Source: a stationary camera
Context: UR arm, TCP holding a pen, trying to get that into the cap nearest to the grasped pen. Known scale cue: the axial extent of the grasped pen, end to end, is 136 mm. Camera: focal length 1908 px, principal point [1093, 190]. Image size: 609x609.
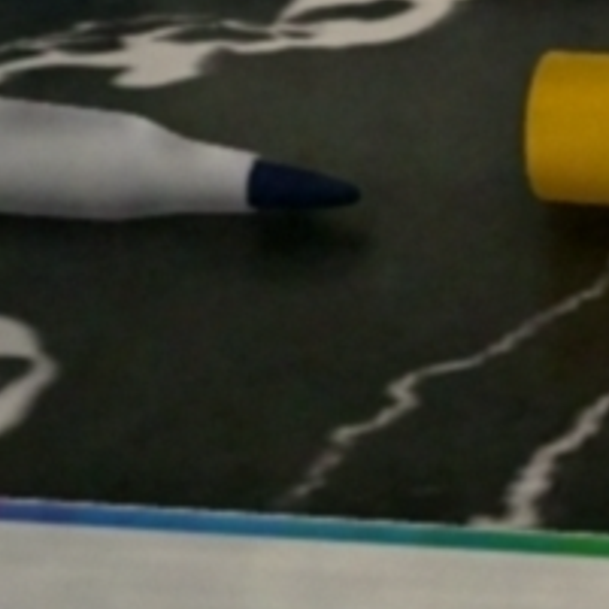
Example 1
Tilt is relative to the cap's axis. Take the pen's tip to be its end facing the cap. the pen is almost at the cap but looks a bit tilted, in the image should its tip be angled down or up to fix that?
its tip should be angled up.

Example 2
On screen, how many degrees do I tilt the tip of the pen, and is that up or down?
3°, up

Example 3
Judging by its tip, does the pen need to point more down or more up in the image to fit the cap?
up

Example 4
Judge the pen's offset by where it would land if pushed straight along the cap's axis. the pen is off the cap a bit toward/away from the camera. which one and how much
toward, 2 mm

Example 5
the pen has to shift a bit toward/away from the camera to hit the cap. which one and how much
away, 2 mm

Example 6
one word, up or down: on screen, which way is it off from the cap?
down

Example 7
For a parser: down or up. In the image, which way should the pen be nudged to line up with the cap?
up
